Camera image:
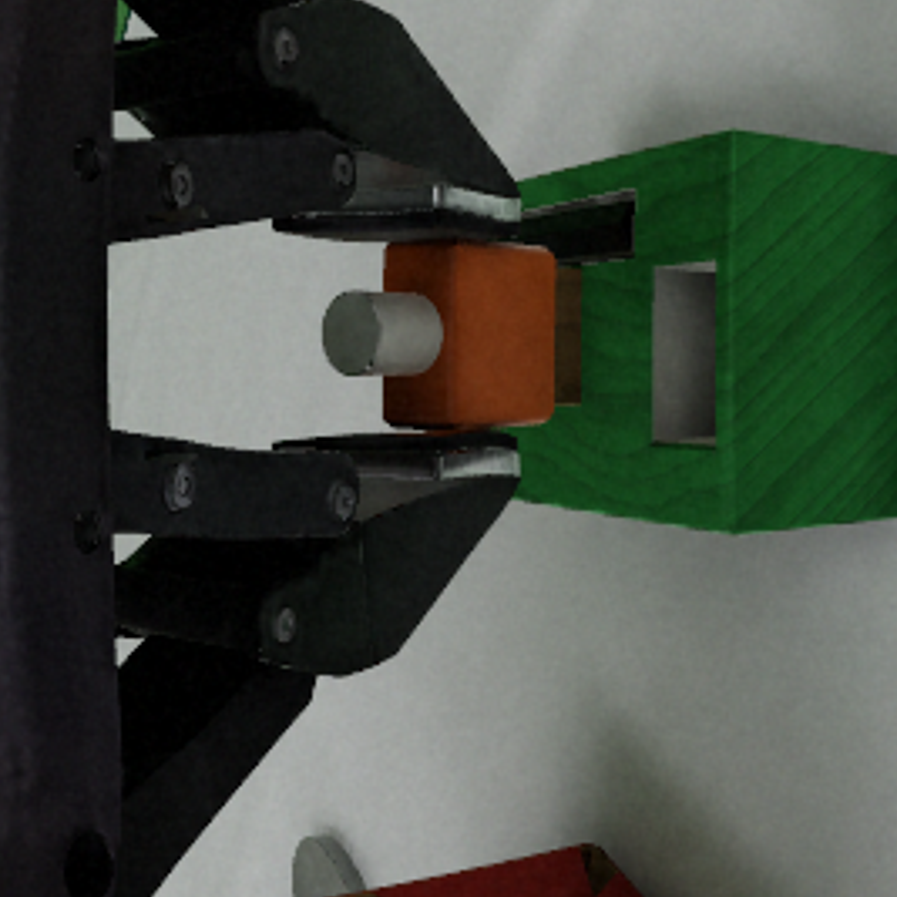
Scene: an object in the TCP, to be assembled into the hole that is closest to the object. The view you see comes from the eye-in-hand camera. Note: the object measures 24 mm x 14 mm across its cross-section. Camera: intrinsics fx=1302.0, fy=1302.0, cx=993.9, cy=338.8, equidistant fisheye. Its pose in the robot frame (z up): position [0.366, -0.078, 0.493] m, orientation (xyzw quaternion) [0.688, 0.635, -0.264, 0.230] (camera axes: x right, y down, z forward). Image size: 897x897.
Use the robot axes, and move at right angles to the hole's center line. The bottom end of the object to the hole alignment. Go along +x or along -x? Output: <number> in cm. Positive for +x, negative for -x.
0.29

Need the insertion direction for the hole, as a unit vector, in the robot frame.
[0.00, 0.00, -1.00]

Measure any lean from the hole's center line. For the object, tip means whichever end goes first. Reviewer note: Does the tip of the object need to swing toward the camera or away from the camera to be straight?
The tip needs to swing 27.0° toward the camera.

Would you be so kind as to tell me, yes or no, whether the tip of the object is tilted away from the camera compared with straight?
Yes
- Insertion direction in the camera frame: [0.66, 0.02, 0.75]
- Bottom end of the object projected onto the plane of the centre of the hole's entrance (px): (649, 338)

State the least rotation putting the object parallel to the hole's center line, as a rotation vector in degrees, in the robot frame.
[27, -3, 0]

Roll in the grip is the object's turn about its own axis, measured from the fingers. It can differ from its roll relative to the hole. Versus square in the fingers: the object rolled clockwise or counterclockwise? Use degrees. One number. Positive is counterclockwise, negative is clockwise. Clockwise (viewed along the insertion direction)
-0.6
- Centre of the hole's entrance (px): (679, 353)
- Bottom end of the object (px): (521, 335)

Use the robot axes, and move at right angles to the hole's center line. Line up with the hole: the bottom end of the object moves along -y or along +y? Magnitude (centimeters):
+y, 0.78 cm

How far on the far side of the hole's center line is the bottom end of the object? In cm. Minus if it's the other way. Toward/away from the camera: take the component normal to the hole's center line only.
0.80

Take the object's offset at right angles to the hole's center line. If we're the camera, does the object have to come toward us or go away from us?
toward us
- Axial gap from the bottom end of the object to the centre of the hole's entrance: 2.19 cm

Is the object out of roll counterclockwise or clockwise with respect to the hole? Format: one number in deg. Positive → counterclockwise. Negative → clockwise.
-1.6
